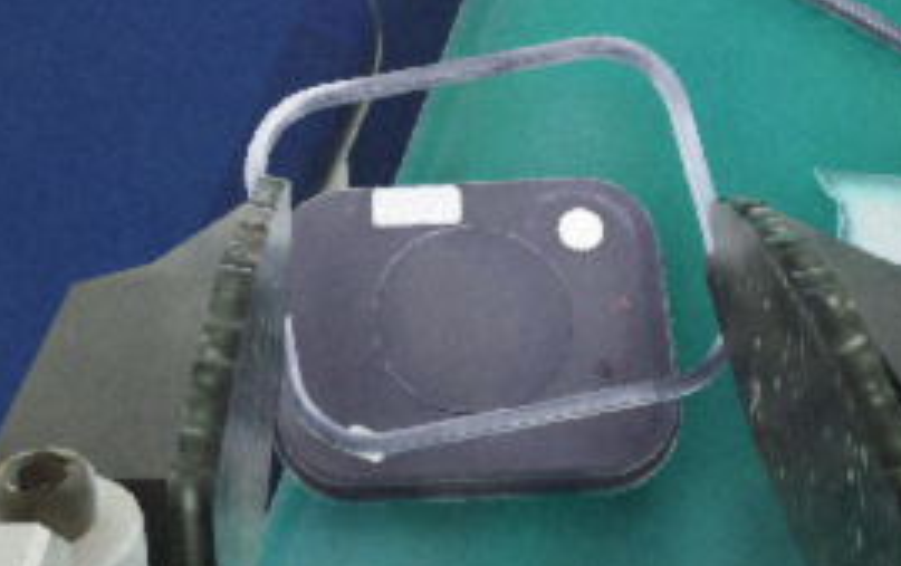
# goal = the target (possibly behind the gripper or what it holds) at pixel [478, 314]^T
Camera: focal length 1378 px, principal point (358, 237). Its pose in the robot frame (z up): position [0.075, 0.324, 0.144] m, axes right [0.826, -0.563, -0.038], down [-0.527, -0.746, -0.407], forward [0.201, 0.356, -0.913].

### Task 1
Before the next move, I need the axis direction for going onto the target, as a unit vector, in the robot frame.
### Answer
[0.00, 0.00, -1.00]
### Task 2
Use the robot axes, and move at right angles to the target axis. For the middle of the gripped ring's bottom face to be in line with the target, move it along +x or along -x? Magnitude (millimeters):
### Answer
2 mm -x
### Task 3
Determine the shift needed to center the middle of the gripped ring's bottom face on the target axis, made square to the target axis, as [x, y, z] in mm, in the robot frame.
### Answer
[-2.2, -2.1, 0.0]
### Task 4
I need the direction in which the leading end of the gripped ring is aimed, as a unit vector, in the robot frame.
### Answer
[0.06, 0.10, -0.99]
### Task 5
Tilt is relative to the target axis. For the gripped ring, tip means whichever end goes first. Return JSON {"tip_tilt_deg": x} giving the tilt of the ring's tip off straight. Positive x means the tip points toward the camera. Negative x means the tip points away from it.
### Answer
{"tip_tilt_deg": -6}
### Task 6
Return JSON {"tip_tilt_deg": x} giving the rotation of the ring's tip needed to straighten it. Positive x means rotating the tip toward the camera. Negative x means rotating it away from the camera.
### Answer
{"tip_tilt_deg": 6}
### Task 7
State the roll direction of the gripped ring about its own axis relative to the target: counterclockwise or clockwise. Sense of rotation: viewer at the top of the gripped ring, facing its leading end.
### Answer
Counterclockwise
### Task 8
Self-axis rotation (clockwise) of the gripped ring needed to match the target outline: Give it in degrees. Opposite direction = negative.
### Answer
11
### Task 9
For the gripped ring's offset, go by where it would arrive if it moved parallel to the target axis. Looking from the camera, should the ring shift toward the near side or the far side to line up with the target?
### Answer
Near side
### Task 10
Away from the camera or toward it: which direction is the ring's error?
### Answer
Away from the camera.
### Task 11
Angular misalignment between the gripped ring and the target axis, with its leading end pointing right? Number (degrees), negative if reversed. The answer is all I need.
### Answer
-1
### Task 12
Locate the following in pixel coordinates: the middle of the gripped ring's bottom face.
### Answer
(488, 240)
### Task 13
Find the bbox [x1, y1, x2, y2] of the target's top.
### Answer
[292, 181, 672, 461]
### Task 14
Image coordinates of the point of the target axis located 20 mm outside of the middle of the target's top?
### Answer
(487, 235)
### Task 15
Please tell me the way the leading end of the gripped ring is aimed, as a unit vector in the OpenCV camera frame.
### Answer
[0.03, 0.30, 0.95]
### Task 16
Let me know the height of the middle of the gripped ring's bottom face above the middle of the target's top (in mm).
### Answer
12
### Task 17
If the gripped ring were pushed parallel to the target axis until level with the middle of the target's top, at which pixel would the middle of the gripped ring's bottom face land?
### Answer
(483, 287)
